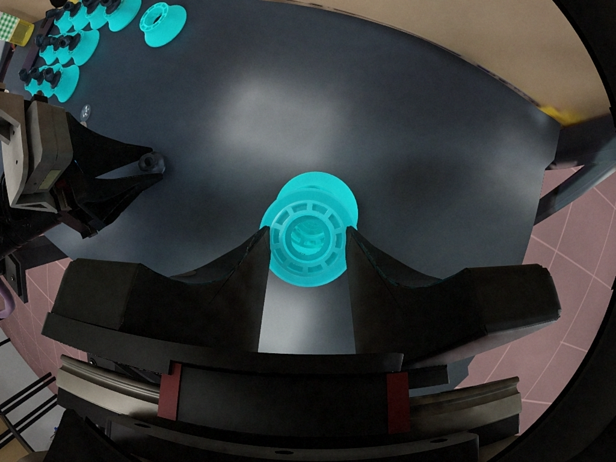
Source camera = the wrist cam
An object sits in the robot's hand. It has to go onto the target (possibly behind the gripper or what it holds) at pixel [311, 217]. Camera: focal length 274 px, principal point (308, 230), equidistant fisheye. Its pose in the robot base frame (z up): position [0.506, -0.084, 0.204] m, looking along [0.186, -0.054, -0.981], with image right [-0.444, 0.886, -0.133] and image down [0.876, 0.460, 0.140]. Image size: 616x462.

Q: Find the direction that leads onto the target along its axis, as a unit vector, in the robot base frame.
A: [0.00, 0.00, -1.00]

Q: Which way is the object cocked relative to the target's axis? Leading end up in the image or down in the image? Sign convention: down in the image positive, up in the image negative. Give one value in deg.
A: 8.3

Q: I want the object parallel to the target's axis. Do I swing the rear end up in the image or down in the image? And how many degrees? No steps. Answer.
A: down, 8.3°

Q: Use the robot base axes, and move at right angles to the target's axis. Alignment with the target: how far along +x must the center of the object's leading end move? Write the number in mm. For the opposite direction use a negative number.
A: -11.4

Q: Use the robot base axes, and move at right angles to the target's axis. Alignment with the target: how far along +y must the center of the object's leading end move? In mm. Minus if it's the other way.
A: -4.4

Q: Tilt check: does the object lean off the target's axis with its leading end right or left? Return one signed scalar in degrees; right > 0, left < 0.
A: -6.6

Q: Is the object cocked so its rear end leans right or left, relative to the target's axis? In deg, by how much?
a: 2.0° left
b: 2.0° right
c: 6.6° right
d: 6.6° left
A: c

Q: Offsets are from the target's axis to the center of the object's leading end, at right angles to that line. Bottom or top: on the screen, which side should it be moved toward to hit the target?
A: top
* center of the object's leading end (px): (308, 237)
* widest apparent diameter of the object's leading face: 98 px
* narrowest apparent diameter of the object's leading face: 97 px
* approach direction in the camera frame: [0.13, -0.14, 0.98]
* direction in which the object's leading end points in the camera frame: [0.02, 0.00, 1.00]

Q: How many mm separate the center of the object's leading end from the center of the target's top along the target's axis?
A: Unclear from nearly end-on: about 0 to 10 mm. A look from the side would help.
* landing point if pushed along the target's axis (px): (309, 235)
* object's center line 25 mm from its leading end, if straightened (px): (302, 245)
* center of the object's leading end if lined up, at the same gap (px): (310, 218)
